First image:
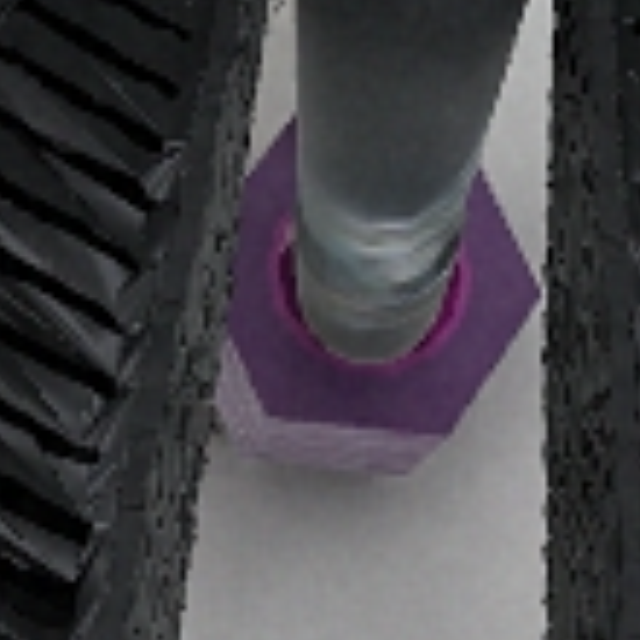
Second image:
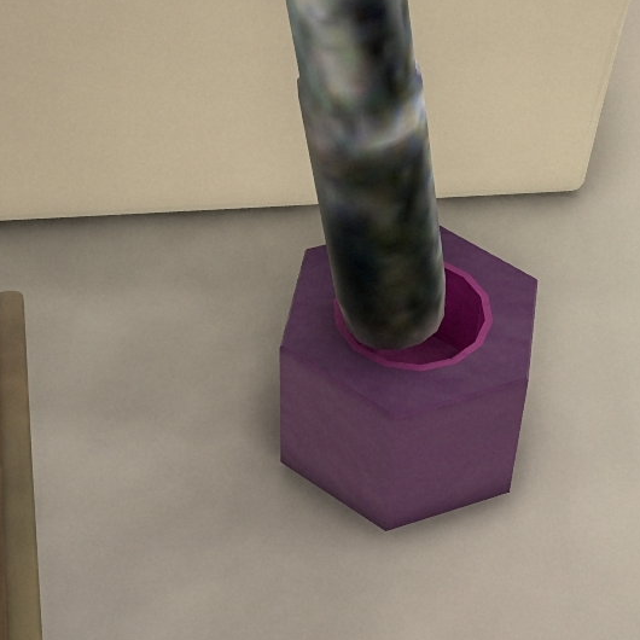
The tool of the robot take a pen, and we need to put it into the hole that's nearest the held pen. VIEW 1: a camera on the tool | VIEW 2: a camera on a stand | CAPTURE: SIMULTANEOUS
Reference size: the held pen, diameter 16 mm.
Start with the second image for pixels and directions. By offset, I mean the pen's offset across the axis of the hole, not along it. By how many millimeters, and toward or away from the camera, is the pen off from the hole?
3.3 mm toward the camera.
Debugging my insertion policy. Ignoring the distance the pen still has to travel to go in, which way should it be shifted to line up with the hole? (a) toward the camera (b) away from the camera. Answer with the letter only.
b
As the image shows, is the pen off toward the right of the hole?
No
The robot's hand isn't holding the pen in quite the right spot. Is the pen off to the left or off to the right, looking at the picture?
It's off to the left.
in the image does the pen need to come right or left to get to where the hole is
right
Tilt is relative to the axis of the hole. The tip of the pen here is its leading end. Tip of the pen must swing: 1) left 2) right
1
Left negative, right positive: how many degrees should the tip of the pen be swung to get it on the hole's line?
-9°
